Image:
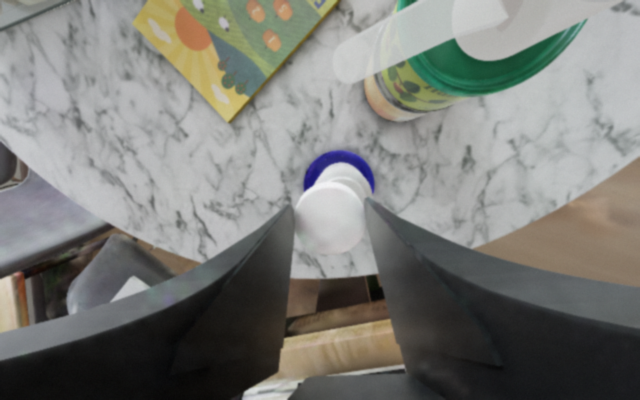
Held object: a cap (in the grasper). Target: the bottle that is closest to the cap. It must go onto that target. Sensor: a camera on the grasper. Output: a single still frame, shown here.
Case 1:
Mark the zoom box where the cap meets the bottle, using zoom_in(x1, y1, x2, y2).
zoom_in(280, 150, 400, 270)
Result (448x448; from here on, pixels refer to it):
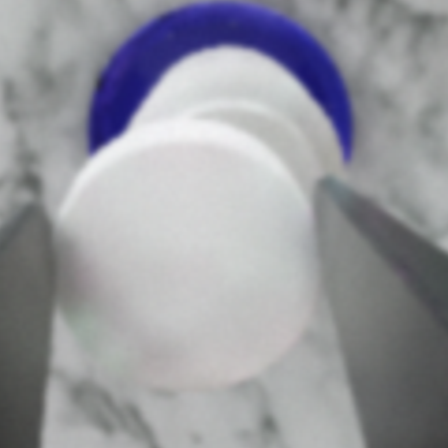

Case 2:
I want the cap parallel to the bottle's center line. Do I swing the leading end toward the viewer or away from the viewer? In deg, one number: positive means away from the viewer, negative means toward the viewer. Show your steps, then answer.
Leading end at [185, 241]
10 mm back along its center line: [186, 263]
If it were straight, that would be at [183, 259]
The difference has a component of 3.4 px away from the viewer
At about 5.46 px/mm, that's 3.4 / 5.46 = 0.6 mm
Its rear end leans asin(0.6 / 10) = 3° that way, so its leading end points toward the viewer
Answer: 3

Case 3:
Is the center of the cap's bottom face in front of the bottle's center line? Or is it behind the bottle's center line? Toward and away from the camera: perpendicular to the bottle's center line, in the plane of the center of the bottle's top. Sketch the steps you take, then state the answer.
Leading end at [185, 241], bottle at [229, 205]
Gap along the axis ≈ 16.5 mm
Pushed straight on, it lands at [189, 216]
Its miss has a component of 12.0 px away from the viewer
Scale that way ≈ 4.66 px/mm
Offset = 12.0 / 4.66 = 2.6 mm
Answer: behind

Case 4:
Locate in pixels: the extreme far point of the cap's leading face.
[181, 352]

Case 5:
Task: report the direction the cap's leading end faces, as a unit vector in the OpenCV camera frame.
[0.02, -0.31, 0.95]
